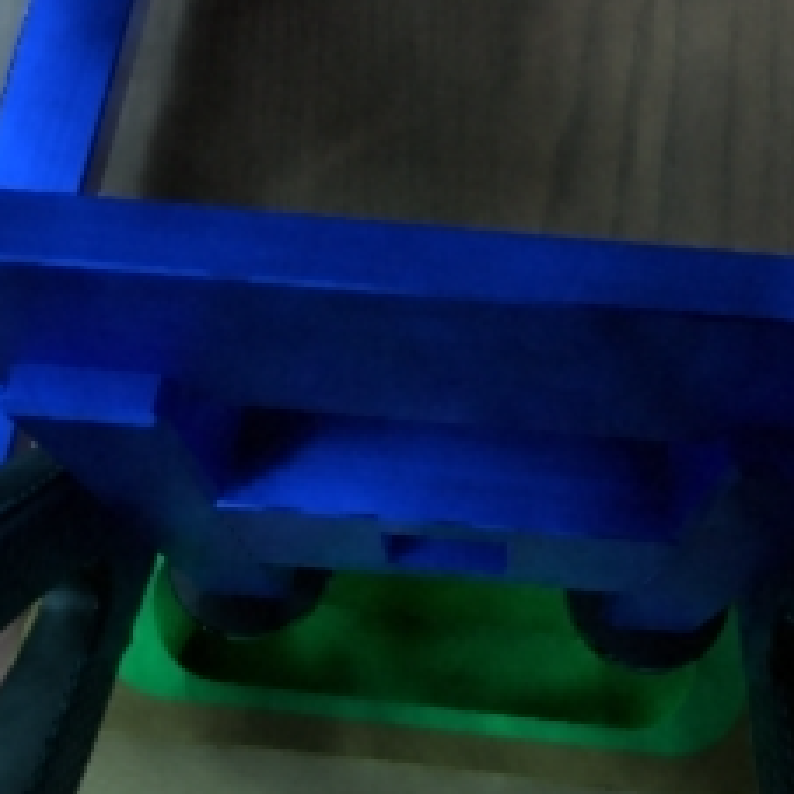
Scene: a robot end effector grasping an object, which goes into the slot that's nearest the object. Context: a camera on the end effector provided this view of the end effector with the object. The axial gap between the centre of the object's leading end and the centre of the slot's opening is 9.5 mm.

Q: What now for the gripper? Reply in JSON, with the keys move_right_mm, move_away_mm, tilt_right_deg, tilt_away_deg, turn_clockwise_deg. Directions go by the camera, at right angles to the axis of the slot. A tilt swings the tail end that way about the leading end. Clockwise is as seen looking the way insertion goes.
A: {"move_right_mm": 0.1, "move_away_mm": -2.1, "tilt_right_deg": 4, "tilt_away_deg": 12, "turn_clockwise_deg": 0}
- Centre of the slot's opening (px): (435, 610)
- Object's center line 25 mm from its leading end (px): (451, 518)
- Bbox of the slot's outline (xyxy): [156, 503, 696, 726]
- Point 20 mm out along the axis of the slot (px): (458, 552)
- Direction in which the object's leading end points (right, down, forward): [-0.05, 0.53, 0.85]
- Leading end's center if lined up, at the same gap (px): (445, 584)
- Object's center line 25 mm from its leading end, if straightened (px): (483, 483)
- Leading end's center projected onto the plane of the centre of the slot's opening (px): (440, 596)
